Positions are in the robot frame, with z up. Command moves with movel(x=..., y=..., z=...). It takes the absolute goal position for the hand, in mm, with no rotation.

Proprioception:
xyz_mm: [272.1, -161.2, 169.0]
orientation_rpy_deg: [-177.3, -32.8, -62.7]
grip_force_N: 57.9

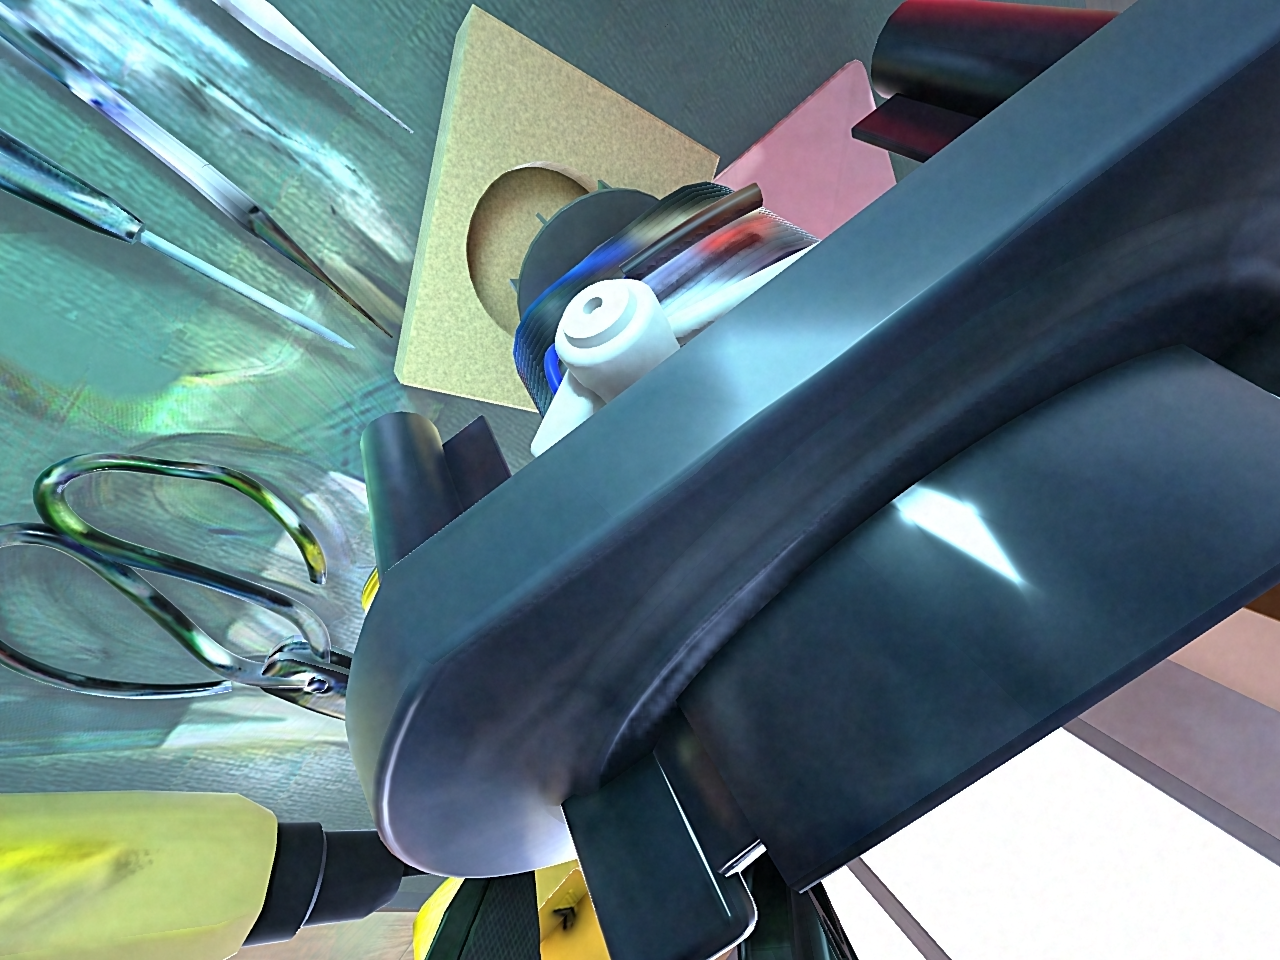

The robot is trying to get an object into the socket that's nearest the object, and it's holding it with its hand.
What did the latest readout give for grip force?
57.9 N
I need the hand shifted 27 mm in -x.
movel(x=245.1, y=-161.2, z=169.0)
